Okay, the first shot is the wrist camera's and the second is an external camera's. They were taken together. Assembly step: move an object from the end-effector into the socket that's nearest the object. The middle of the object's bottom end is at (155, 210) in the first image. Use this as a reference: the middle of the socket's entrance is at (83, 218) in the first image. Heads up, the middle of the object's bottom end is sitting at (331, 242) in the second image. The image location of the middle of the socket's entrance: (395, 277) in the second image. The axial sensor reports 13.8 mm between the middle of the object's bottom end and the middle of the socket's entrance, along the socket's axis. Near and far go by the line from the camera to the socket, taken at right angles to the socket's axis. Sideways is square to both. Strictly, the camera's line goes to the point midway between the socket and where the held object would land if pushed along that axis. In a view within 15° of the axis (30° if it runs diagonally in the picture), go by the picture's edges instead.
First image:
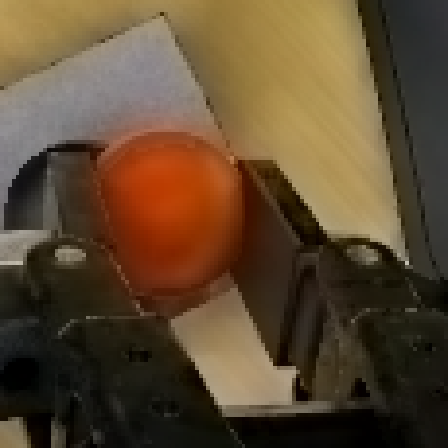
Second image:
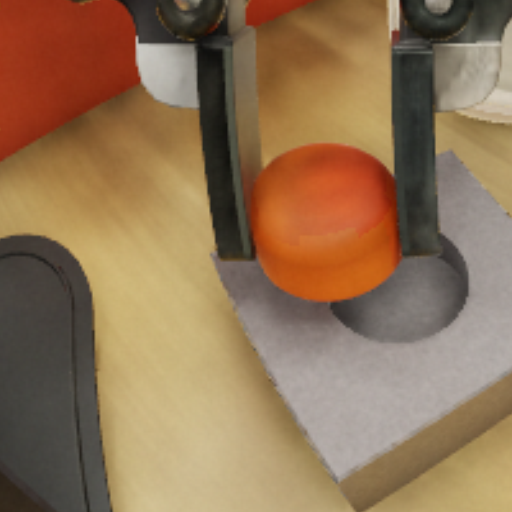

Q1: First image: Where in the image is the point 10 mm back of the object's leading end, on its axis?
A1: (168, 215)

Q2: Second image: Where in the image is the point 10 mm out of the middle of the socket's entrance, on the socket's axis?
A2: (391, 247)

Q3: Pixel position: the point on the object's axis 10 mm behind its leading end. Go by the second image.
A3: (323, 202)

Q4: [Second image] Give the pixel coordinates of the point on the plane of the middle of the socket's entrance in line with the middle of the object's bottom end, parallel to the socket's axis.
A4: (341, 286)

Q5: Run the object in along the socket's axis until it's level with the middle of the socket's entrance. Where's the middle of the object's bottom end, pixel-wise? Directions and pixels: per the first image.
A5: (141, 212)

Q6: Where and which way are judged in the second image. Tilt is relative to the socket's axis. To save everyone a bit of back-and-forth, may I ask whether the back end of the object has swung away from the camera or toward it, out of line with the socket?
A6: Away

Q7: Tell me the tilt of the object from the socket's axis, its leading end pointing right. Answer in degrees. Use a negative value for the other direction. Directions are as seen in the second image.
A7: 0
